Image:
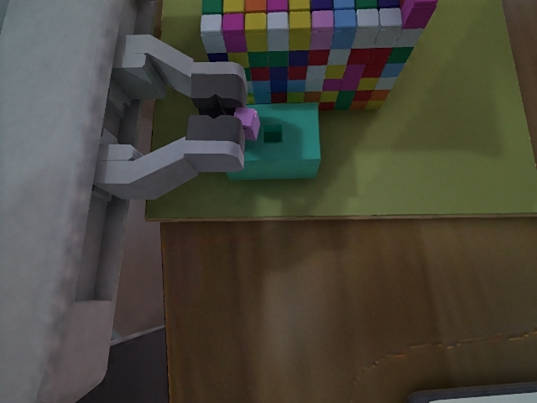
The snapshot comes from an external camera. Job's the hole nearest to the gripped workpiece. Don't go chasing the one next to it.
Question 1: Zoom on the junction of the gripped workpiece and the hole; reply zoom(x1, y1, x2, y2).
zoom(190, 90, 300, 200)
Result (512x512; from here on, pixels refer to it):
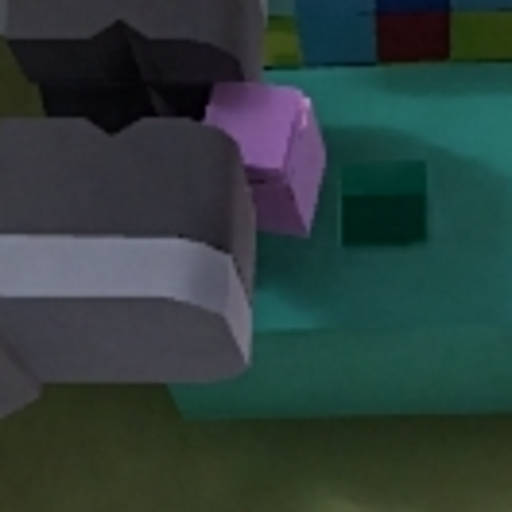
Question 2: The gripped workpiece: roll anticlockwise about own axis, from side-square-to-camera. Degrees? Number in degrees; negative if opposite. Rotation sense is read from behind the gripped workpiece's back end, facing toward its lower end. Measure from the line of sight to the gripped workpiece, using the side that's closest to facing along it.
-31.5
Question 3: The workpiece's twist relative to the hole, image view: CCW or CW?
CW
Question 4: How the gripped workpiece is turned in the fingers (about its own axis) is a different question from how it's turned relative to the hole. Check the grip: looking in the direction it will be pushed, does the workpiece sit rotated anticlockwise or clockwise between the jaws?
It sits rotated clockwise between the jaws.
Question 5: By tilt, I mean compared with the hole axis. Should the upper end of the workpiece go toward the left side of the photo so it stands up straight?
No
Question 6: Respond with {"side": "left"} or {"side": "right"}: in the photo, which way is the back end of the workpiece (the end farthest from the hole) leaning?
{"side": "left"}
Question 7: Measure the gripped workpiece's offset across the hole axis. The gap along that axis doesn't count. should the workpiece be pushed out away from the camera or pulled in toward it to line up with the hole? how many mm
pushed out away from the camera, 3.6 mm
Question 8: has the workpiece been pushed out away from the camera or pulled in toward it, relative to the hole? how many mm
pulled in toward the camera, 3.6 mm
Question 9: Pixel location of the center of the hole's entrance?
(382, 203)
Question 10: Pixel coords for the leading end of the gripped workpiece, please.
(274, 190)
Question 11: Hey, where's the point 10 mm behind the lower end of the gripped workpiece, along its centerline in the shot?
(252, 133)
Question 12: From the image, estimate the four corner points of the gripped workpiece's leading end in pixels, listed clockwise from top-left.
(240, 143), (327, 154), (308, 238), (220, 226)
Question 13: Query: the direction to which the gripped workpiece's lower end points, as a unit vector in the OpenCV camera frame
[0.12, 0.25, 0.96]
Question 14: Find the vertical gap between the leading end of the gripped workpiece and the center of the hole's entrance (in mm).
12.8 mm
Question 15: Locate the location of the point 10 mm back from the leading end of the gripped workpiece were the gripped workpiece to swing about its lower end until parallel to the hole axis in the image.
(261, 133)
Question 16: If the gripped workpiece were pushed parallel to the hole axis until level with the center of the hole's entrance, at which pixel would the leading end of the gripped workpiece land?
(287, 252)
